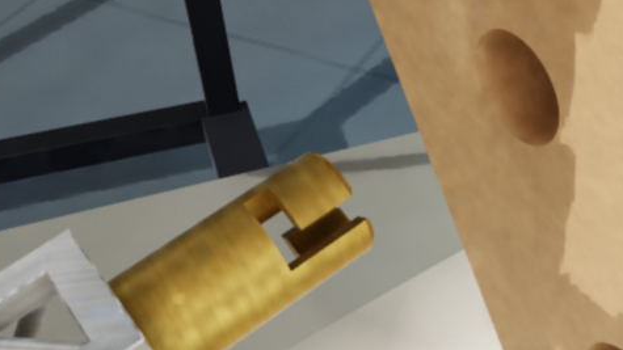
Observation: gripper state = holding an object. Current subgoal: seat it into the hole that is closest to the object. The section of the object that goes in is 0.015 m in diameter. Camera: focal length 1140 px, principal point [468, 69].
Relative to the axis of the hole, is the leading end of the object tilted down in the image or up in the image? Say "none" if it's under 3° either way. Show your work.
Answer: Leading end at [343, 197]
20 mm back along its center line: [210, 286]
If it were straight, that would be at [205, 270]
The difference has a component of 17.1 px down in the image
At about 8.18 px/mm, that's 17.1 / 8.18 = 2.1 mm
Its rear end leans asin(2.1 / 20) = 6° that way, so its leading end points up in the image
Answer: Up
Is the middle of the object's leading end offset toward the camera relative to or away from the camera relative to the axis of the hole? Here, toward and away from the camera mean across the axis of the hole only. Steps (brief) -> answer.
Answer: Leading end at [343, 197], hole at [515, 88]
Gap along the axis ≈ 31.6 mm
Pushed straight in, it lands at [525, 99]
Its miss has a component of 3.5 px toward the camera
Scale that way ≈ 3.63 px/mm
Offset = 3.5 / 3.63 = 1.0 mm
Answer: Toward
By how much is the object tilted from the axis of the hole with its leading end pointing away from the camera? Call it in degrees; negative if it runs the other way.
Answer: -8
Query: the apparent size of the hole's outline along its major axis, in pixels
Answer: 128
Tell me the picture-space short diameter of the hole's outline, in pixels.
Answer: 67
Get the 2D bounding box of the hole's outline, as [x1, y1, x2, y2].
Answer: [475, 28, 559, 146]
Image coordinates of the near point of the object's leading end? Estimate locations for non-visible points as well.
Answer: [356, 192]
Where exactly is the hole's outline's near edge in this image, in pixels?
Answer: [546, 71]
